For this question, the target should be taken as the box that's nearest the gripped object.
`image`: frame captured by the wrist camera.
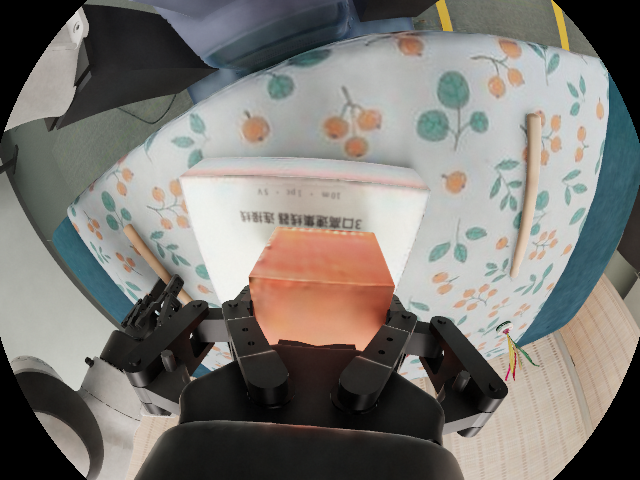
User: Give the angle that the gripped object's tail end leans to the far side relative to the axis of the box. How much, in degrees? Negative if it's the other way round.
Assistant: -12
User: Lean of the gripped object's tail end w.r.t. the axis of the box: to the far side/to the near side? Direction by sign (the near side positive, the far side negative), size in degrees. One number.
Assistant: +12
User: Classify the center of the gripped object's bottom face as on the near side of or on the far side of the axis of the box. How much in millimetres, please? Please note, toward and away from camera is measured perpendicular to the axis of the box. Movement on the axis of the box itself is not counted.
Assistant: Near side, 18.6 mm
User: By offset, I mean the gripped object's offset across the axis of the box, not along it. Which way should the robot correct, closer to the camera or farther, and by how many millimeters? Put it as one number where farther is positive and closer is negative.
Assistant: +18.6 mm
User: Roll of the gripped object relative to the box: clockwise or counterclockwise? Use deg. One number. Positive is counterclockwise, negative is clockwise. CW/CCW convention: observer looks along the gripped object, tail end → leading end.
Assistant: +1
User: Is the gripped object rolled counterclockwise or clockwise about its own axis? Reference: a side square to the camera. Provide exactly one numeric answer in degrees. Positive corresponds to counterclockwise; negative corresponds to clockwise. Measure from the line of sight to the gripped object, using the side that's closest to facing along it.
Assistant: 0
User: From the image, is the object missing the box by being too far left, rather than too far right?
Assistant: No
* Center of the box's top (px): [298, 263]
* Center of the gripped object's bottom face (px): [323, 268]
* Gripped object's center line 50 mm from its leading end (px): [319, 311]
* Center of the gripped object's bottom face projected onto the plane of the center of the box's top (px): [324, 250]
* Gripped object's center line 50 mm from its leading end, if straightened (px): [319, 321]
